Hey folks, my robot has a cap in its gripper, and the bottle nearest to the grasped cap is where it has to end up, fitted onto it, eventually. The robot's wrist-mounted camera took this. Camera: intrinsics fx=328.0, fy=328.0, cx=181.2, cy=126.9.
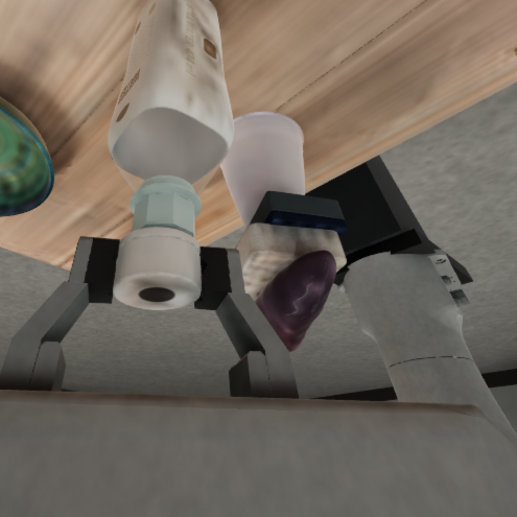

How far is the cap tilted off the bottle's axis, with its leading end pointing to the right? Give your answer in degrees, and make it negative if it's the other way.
-1
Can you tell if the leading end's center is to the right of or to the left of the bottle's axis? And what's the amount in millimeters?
Left, 1.5 mm
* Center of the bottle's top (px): [163, 240]
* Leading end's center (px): [159, 248]
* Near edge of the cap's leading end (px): [160, 226]
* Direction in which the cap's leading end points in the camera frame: [0.00, -0.67, 0.74]
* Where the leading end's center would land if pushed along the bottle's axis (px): [159, 240]
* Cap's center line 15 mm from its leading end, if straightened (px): [156, 287]
